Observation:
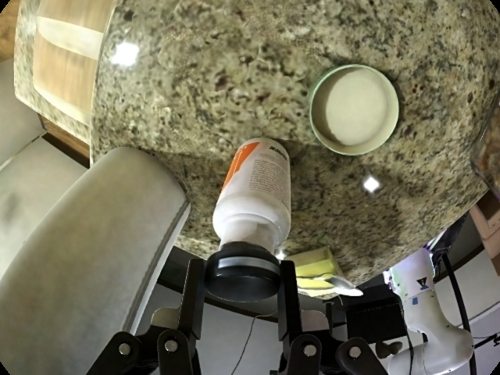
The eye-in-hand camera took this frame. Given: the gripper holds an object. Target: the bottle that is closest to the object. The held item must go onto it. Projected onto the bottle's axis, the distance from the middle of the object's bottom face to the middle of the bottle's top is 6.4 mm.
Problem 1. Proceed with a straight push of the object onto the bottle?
No. Swing the object's tail end 8° left, pivoting on its leading end. Then slide it straight on.
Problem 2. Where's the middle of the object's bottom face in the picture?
(243, 267)
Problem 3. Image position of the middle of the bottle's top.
(245, 257)
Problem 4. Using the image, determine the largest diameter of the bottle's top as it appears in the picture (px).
56
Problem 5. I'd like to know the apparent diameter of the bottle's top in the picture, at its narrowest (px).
29
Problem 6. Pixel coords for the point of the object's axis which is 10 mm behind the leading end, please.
(242, 283)
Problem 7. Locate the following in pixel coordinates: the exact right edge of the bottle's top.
(272, 262)
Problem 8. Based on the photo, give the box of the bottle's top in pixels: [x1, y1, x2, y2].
[217, 241, 273, 271]
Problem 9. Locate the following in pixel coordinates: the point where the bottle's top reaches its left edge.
(217, 252)
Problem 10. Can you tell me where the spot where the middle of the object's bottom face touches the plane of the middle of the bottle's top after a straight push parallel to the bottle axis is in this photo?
(244, 257)
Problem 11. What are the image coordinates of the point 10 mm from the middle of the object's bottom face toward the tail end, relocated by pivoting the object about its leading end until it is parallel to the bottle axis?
(240, 283)
